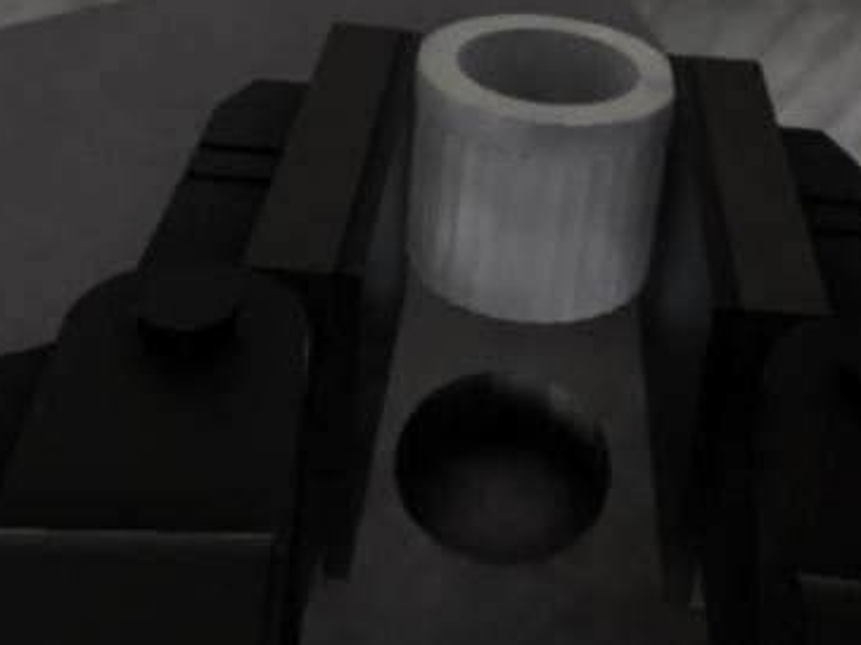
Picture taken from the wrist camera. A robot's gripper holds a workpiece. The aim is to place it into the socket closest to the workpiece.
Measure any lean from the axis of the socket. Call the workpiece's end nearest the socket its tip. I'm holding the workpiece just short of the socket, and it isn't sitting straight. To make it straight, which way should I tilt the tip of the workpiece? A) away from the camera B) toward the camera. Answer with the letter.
A

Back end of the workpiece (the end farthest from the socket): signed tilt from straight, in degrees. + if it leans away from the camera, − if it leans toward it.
22°

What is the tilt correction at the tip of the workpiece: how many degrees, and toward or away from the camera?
22° away from the camera
